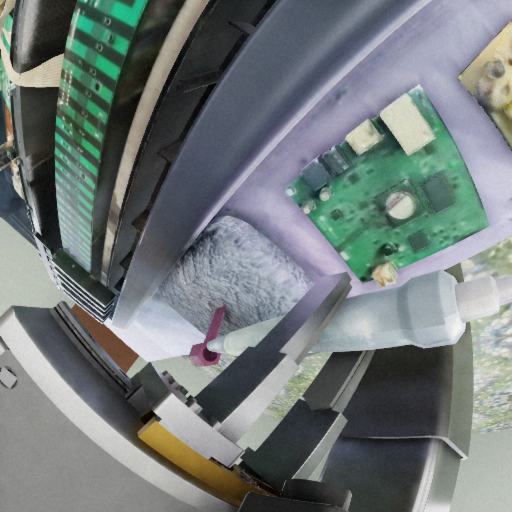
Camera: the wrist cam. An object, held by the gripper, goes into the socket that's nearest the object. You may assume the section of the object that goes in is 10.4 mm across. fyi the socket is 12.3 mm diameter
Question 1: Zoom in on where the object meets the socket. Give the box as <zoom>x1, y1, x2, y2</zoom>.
<zoom>160, 300, 260, 400</zoom>
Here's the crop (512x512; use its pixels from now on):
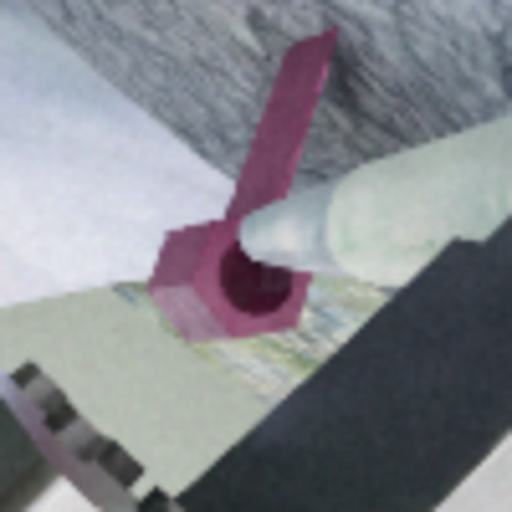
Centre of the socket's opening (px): [256, 275]
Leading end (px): [262, 235]
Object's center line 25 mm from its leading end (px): [345, 230]
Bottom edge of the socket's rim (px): [264, 315]
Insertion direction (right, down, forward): [-0.57, 0.38, 0.73]
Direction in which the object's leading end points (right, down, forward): [-0.59, 0.32, 0.74]
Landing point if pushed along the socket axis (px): [260, 236]
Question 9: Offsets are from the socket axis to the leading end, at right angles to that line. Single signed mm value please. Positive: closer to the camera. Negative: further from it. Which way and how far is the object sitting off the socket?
-1.9
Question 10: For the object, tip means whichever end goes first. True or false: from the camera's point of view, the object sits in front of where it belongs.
False
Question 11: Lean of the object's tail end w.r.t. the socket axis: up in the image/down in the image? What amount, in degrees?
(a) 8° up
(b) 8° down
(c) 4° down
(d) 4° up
c
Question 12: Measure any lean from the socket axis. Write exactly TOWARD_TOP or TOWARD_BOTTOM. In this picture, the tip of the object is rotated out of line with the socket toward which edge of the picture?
TOWARD_TOP
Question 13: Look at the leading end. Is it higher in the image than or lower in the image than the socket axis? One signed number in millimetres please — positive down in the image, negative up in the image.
-5.8
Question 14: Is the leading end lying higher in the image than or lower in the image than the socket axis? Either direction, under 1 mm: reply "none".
Higher
